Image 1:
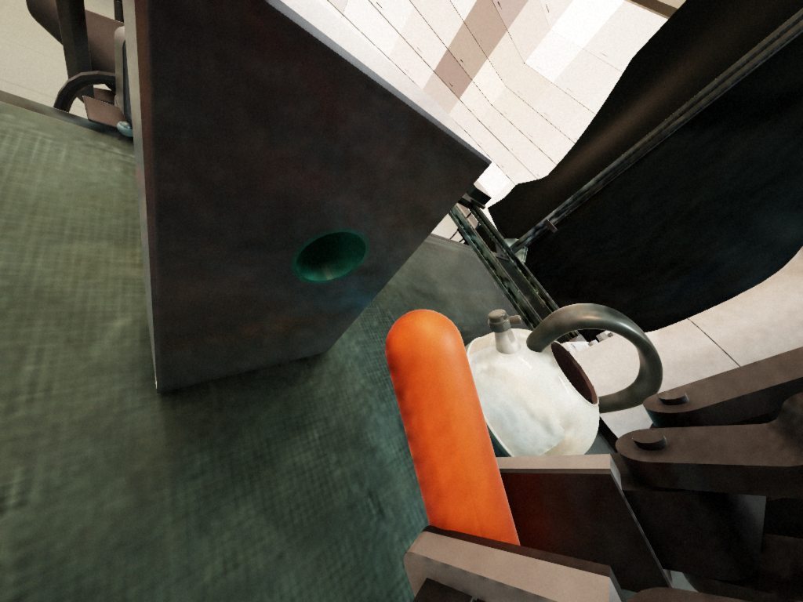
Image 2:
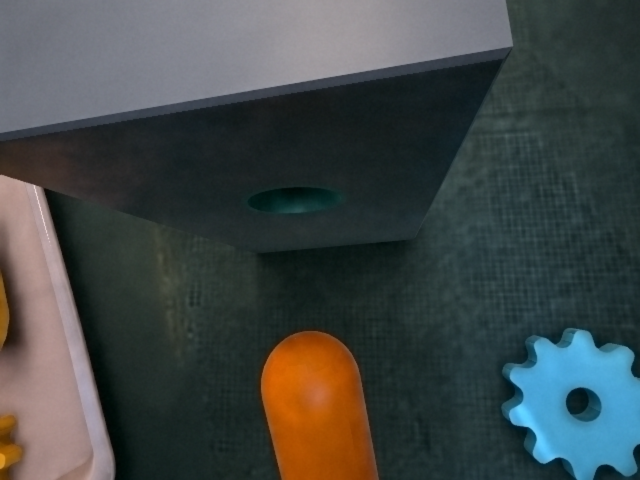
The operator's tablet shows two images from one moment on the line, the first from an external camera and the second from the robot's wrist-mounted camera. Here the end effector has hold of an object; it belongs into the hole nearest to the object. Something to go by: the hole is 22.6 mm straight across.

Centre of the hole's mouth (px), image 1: [333, 258]
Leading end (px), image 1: [413, 310]
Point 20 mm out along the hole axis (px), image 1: [358, 311]
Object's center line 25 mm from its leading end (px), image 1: [440, 410]
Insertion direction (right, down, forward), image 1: [-0.46, -0.82, 0.35]
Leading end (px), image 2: [301, 336]
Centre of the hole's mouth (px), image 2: [294, 201]
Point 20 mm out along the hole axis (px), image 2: [299, 285]
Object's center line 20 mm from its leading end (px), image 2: [320, 429]
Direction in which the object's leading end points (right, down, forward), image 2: [-0.18, -0.96, -0.20]
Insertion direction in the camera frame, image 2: [-0.07, -0.99, 0.16]
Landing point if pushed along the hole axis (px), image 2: [292, 180]
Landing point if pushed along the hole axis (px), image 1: [364, 224]

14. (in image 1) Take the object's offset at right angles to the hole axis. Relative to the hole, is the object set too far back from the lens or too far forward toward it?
Too far forward toward the lens, 8.2 mm.

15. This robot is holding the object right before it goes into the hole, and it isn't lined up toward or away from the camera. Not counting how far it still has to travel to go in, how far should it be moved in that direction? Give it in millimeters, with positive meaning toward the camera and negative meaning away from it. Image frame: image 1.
-8.2 mm

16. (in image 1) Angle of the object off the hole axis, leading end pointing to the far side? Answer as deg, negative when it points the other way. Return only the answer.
-17

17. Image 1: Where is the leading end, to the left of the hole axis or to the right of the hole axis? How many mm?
13.2 mm right

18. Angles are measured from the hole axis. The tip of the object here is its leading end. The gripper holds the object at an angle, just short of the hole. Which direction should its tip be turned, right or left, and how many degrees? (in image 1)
Left, 13 degrees
